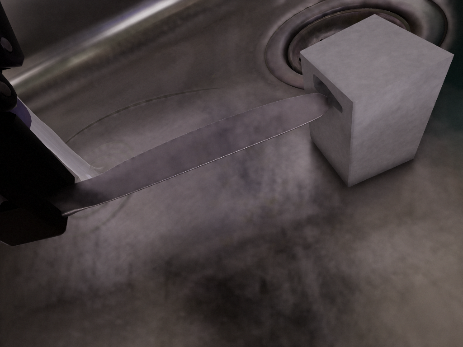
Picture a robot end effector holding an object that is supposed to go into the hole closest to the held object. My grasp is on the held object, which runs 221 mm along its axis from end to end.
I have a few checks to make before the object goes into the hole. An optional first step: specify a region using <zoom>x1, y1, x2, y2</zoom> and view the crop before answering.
<zoom>200, 40, 360, 200</zoom>
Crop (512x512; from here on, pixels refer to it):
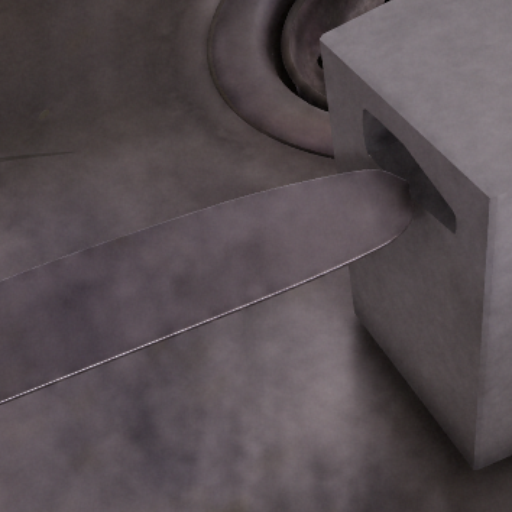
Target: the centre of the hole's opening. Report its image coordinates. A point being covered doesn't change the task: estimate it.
x=406, y=171
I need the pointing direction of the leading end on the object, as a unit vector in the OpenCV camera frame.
[0.93, -0.35, -0.10]
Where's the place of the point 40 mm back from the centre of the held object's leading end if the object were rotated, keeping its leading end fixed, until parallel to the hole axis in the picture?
x=84, y=343
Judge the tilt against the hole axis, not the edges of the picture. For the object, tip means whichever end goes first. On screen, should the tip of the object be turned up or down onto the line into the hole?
up
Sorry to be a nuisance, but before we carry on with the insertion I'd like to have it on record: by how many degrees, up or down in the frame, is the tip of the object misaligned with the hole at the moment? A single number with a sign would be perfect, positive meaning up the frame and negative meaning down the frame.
-4.4°
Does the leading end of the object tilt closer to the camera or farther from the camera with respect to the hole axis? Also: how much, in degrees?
closer, 1.4°
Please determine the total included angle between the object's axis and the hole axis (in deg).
4.6°
